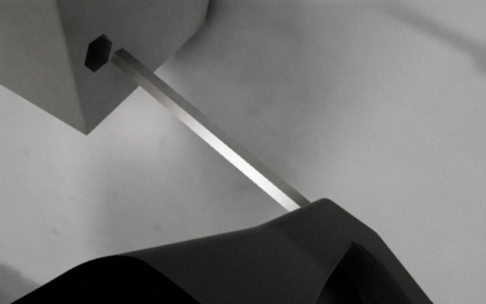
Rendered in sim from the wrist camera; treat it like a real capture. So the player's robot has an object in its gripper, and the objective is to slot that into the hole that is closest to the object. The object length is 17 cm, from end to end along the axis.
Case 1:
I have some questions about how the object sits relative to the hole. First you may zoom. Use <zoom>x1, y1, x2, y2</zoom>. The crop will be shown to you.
<zoom>30, 0, 230, 200</zoom>
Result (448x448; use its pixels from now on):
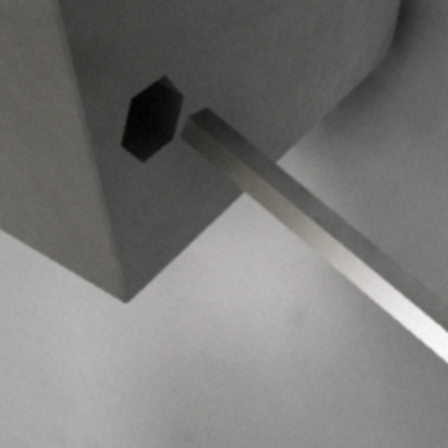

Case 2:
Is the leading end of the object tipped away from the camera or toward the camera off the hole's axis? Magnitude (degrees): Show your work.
If it were straight, the object would be seen about 63° from end-on
It's seen about 53° from end-on
Its back end leans 63 - 53 = 10° toward the camera, so its leading end points away from the camera
Answer: 10° away

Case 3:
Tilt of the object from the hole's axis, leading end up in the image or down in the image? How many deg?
9° up

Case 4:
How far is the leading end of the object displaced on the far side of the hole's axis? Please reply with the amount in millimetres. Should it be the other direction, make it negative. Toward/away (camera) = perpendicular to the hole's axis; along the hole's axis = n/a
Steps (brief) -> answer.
Leading end at (199, 127), hole at (153, 120)
Gap along the axis ≈ 6.0 mm
Pushed straight in, it lands at (153, 100)
Its miss has a component of 9.7 px toward the camera
Scale that way ≈ 5.12 px/mm
Offset = 9.7 / 5.12 = 1.9 mm
Answer: -1.9
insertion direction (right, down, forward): [-0.86, -0.51, 0.02]
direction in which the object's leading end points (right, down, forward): [-0.76, -0.63, 0.18]
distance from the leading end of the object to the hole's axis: 2.7 mm
